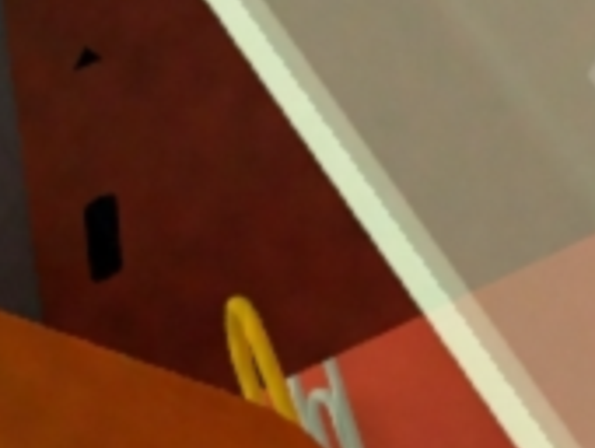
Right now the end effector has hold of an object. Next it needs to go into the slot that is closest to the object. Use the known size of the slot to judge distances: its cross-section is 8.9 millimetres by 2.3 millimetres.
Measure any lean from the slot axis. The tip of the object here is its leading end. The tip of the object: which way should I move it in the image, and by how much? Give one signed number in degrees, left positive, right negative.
10°

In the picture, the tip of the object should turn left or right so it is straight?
left

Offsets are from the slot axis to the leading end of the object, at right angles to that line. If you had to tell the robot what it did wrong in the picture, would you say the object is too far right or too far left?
I'd say it's too far right.

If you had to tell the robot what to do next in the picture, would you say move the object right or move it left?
I'd say move it left.
